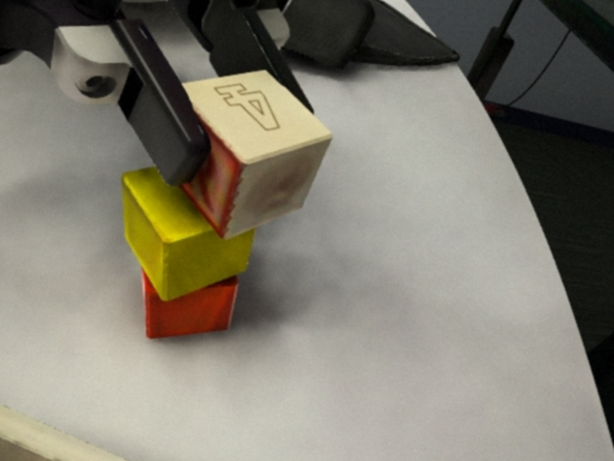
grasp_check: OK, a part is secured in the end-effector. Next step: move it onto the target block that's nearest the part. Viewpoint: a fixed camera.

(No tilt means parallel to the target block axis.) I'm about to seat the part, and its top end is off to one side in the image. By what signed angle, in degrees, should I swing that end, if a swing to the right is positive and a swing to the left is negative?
-4°
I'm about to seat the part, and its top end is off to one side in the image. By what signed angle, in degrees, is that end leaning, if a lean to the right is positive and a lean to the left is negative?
4°
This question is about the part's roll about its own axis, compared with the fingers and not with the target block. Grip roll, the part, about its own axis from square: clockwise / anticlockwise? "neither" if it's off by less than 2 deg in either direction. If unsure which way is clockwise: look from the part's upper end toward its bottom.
neither
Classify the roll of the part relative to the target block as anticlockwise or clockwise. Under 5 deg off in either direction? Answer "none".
Anticlockwise
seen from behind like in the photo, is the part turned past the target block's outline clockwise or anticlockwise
anticlockwise
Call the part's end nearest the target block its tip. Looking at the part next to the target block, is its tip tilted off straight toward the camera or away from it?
Its tip is tilted off away from the camera.
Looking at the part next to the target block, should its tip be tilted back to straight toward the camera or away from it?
Its tip should be tilted back toward the camera.
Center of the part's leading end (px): [235, 189]
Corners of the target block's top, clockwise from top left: [118, 171], [213, 151], [262, 212], [164, 242]
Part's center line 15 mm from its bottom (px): [246, 151]
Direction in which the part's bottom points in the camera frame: [-0.33, 0.61, 0.72]
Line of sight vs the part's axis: 46 deg
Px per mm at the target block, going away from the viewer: 2.3
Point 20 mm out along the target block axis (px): [195, 135]
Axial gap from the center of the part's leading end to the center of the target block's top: 4 mm
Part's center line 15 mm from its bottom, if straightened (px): [242, 147]
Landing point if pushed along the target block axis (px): [234, 198]
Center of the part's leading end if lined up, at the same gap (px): [192, 182]
